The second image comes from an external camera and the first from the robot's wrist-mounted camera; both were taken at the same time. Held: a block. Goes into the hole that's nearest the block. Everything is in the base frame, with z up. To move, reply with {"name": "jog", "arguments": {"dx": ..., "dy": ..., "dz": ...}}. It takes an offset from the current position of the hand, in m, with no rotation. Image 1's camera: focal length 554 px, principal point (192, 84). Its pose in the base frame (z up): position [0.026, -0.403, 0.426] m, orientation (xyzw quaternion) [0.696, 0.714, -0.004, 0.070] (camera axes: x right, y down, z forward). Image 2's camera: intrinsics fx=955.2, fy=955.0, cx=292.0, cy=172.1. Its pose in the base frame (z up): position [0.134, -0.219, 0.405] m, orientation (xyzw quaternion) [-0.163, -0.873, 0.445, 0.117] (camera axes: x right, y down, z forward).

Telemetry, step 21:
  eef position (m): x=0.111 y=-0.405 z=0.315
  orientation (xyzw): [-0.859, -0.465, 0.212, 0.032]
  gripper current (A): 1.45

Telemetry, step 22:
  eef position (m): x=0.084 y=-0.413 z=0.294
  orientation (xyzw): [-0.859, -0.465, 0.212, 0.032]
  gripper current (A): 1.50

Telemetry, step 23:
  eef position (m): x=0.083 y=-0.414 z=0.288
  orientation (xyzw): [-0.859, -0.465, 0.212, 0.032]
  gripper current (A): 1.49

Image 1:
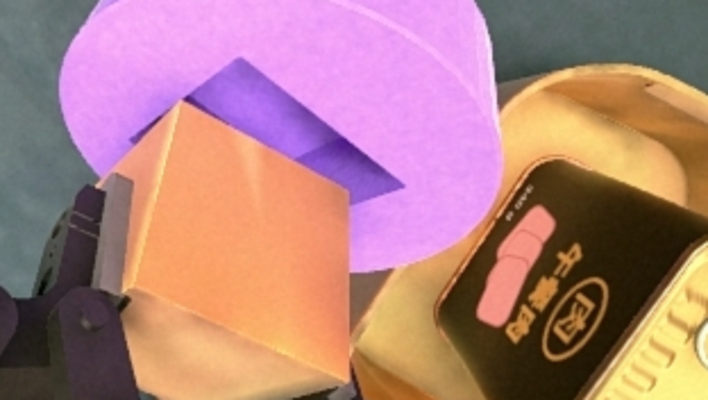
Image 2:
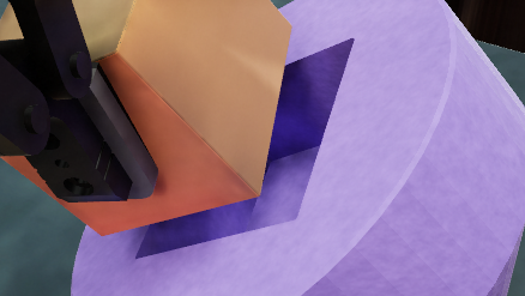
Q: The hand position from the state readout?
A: x=0.083 y=-0.414 z=0.288
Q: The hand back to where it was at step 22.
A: {"name": "jog", "arguments": {"dx": 0.001, "dy": 0.001, "dz": 0.006}}
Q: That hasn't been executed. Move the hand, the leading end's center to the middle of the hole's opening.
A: {"name": "jog", "arguments": {"dx": -0.008, "dy": 0.012, "dz": 0.000}}
